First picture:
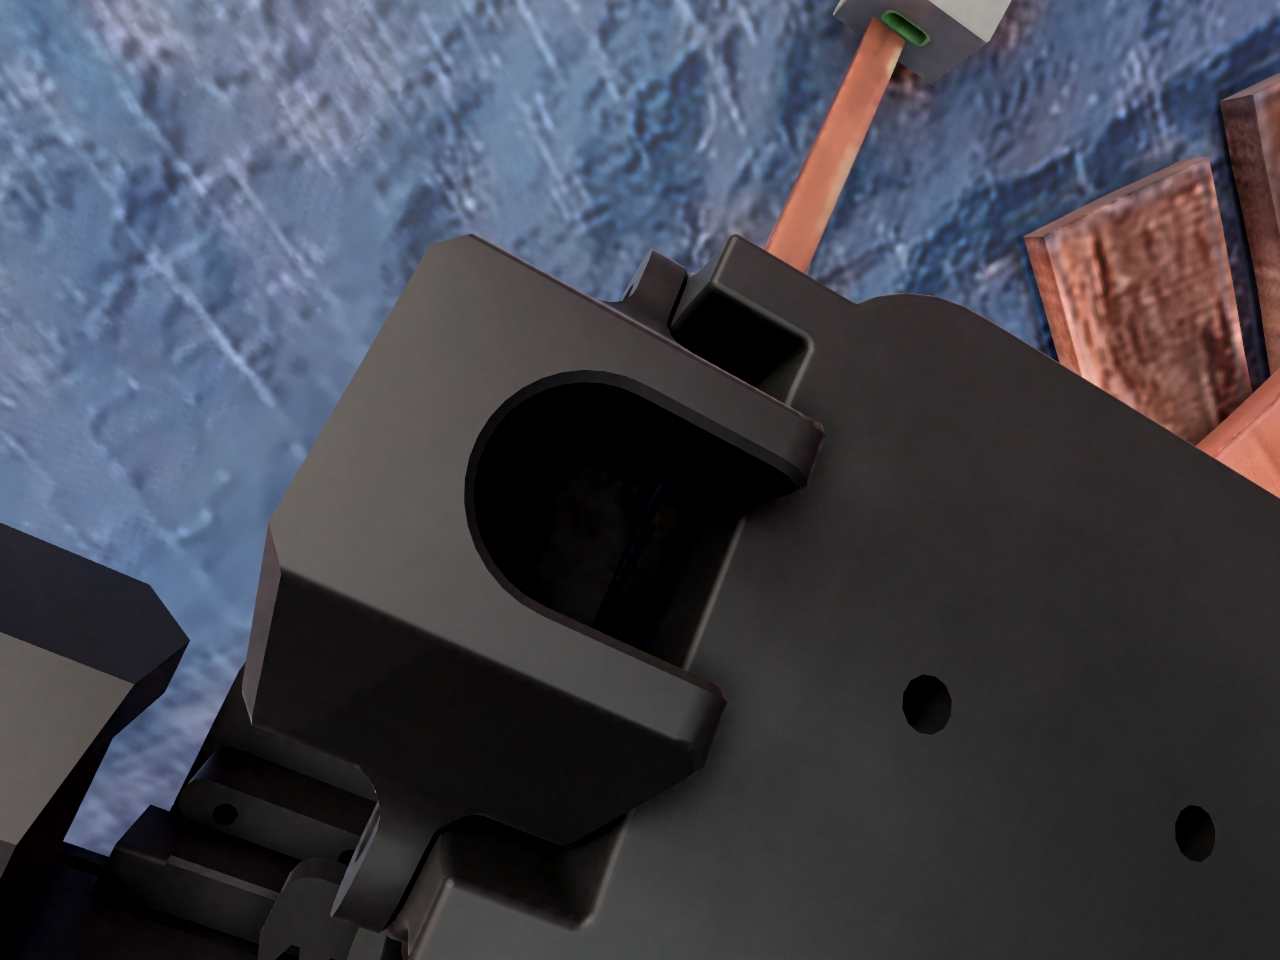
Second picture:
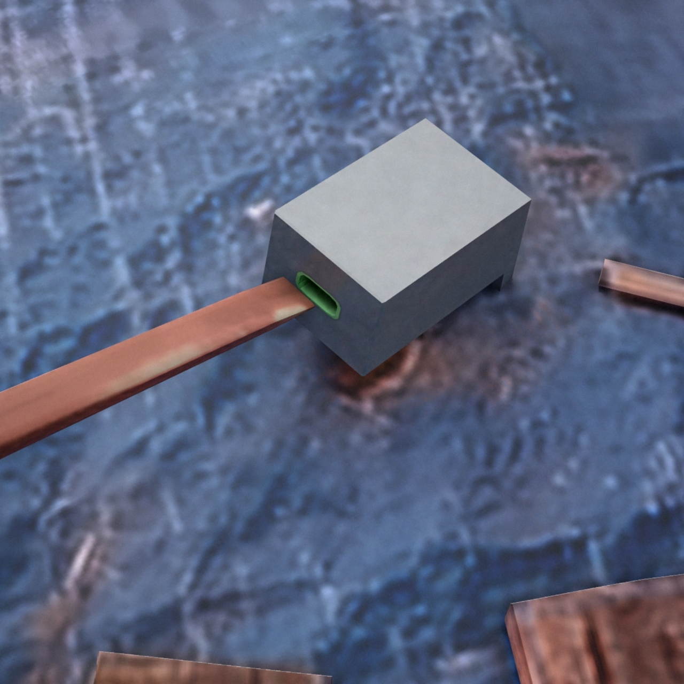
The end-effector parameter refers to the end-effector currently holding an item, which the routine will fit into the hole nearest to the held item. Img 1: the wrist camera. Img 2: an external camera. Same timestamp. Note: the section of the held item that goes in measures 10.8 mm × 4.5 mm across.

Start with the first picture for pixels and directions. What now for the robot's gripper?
Tilt the item's back end 3 degrees left and 14 degrees away from the camera, pivoting on its leading end. Move the item 3 mm right. Then push it straight in.
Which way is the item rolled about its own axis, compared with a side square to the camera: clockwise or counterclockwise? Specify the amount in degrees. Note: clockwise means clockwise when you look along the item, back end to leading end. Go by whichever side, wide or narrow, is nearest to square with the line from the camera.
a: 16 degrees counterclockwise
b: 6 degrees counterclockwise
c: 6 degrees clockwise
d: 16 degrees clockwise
d
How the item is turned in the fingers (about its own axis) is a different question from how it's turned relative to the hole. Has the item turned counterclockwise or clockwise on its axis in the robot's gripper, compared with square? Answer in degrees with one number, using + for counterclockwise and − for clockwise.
-2
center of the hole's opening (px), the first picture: (905, 28)
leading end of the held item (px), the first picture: (889, 29)
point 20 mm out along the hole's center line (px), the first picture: (867, 98)
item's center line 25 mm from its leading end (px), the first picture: (853, 105)
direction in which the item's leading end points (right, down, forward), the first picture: [0.42, -0.88, 0.22]
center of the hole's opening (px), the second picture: (317, 295)
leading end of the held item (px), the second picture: (298, 291)
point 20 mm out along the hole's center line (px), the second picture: (252, 338)
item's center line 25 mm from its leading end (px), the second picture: (220, 326)
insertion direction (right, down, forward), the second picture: [0.69, -0.48, 0.54]
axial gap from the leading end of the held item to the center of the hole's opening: 2 mm
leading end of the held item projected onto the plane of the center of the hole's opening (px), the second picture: (306, 286)
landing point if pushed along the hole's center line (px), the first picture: (893, 21)
